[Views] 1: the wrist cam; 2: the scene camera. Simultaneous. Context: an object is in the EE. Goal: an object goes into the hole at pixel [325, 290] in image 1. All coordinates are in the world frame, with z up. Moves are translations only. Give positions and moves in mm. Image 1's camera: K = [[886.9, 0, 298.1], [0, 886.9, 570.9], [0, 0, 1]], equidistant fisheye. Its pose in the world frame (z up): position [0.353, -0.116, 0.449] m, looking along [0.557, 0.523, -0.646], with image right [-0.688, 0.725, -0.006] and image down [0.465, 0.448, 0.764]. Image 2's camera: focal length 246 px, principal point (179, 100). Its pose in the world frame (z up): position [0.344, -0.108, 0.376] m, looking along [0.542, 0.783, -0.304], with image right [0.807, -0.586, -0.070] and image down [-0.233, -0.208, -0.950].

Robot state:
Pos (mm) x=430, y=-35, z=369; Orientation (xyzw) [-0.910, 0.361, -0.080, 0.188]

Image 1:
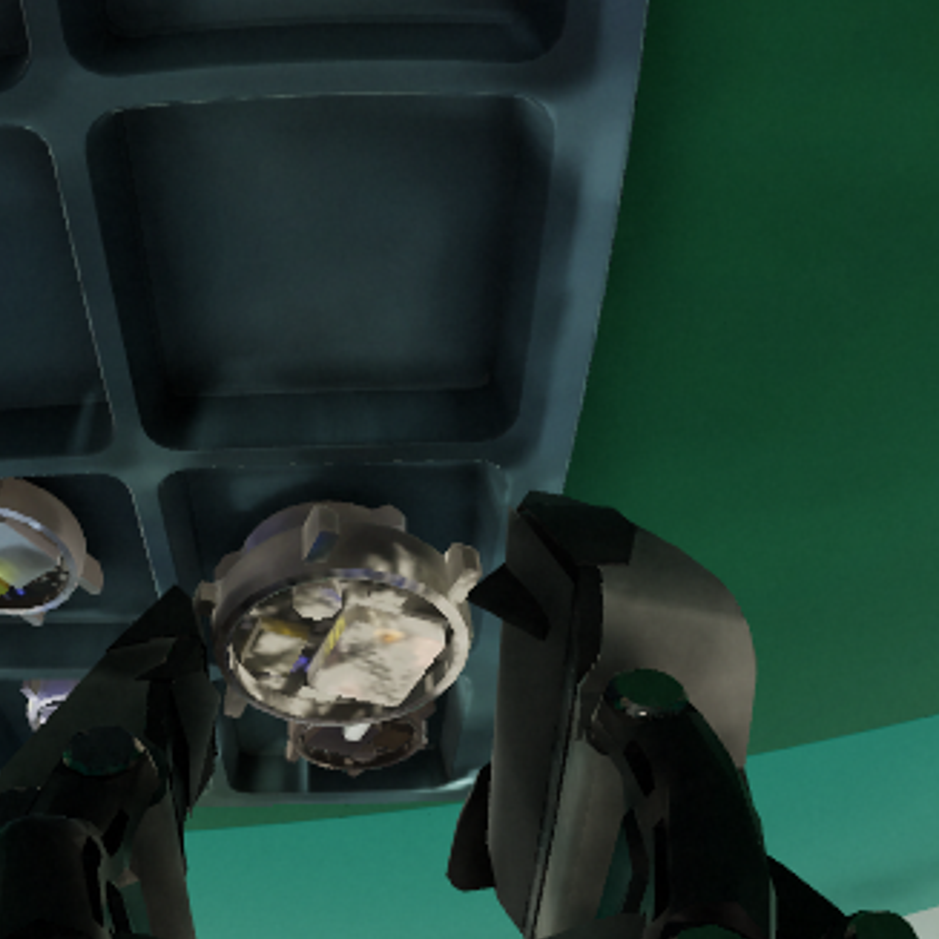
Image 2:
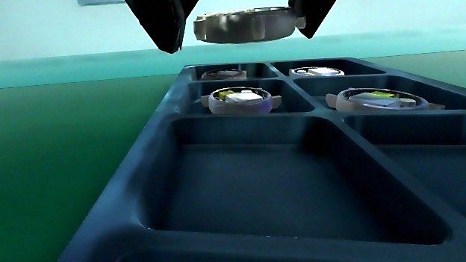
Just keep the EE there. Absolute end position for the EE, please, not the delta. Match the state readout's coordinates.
x=430, y=-35, z=369
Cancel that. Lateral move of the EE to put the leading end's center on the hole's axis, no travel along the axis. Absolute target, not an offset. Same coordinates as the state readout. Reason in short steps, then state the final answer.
Now at x=430, y=-35, z=369
Move by x=-22, y=-24, z=0
x: 430 - 22 = 408
y: -35 - 24 = -59
z: 369 + 0 = 369
=> x=408, y=-59, z=369
